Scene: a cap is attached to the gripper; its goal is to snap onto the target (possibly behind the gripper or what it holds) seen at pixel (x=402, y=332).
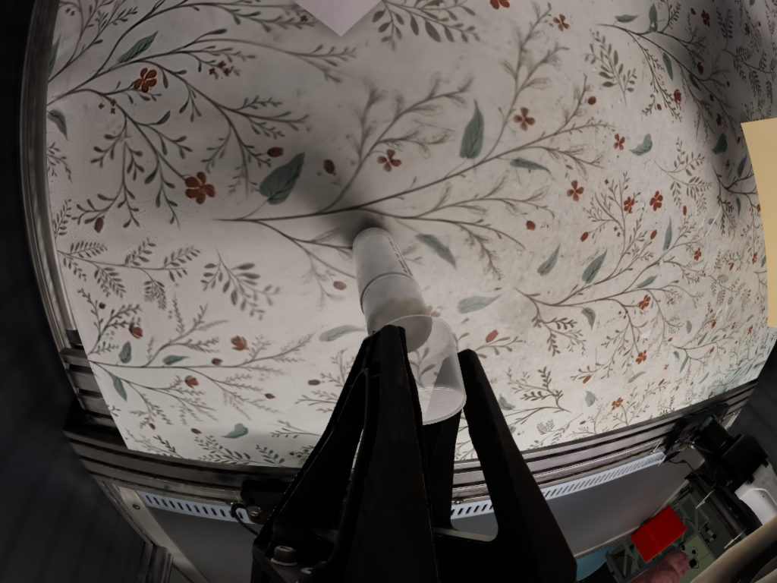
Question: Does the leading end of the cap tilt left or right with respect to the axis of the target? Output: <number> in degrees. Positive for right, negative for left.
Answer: 9

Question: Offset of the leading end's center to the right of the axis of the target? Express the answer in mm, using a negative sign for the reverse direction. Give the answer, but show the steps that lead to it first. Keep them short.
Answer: Leading end at x=413, y=340, target at x=402, y=332
Gap along the axis ≈ 5.9 mm
Pushed straight on, it lands at x=410, y=331
Its miss has a component of 7.8 px right
Scale that way ≈ 2.91 px/mm
Offset = 7.8 / 2.91 = 2.7 mm
Answer: 2.7

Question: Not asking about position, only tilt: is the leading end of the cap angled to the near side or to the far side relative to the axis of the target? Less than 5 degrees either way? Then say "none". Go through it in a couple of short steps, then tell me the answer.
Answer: If it were straight, the cap would be seen about 36° from end-on
It's seen about 53° from end-on
Its tail end leans 53 - 36 = 17° to the far side, so its leading end points to the near side
Answer: Near side

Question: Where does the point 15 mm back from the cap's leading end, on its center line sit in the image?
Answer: x=419, y=379

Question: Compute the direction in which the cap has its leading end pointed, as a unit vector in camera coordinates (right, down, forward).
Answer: [-0.08, -0.70, 0.71]

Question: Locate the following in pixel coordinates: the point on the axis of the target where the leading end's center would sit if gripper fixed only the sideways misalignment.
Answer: x=405, y=341

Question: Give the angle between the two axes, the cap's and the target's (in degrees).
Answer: 19
